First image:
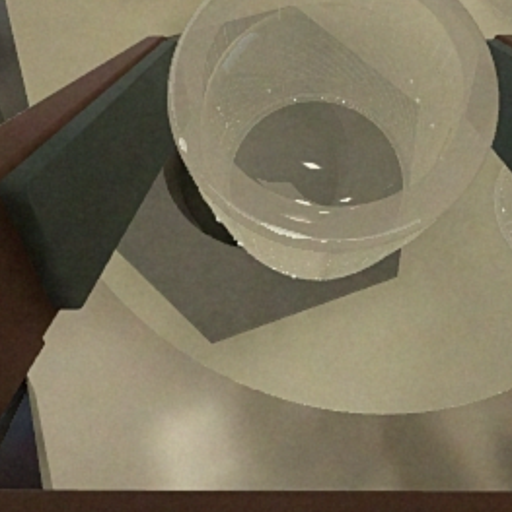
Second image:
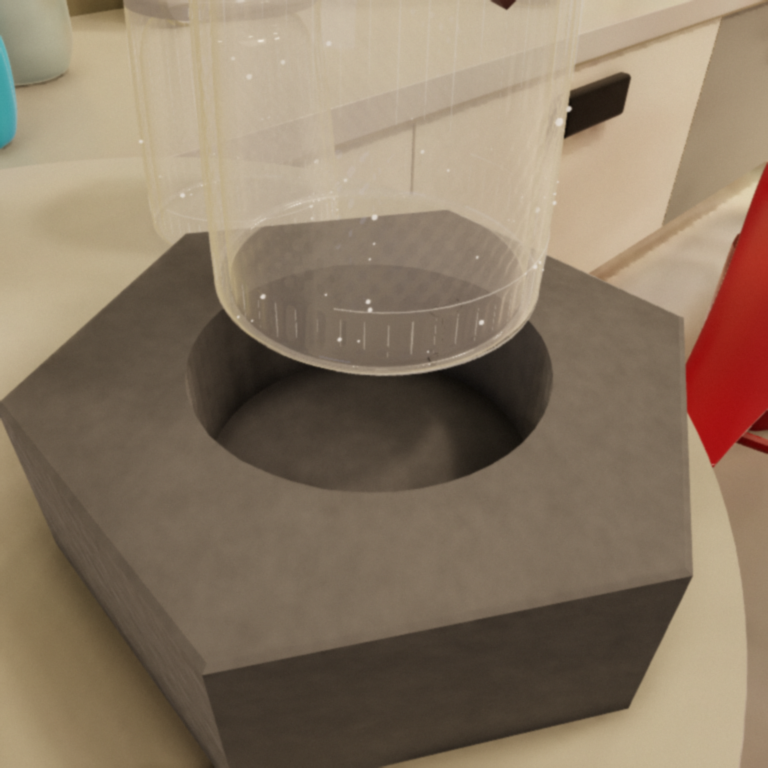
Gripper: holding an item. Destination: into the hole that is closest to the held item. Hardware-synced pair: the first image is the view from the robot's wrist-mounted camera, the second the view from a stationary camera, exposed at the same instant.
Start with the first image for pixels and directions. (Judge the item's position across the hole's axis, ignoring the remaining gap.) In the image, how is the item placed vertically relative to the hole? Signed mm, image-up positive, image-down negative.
-13.3 mm
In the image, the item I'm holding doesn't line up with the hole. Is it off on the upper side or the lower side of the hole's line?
lower
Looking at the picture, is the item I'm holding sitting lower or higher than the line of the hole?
lower
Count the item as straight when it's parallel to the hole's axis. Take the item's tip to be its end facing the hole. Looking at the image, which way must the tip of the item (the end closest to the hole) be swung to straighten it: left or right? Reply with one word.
left
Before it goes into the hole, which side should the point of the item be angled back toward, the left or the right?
It should be angled back toward the left.
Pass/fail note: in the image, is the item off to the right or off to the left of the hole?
Off to the right
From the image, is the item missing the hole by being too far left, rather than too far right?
No
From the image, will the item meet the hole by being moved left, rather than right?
Yes
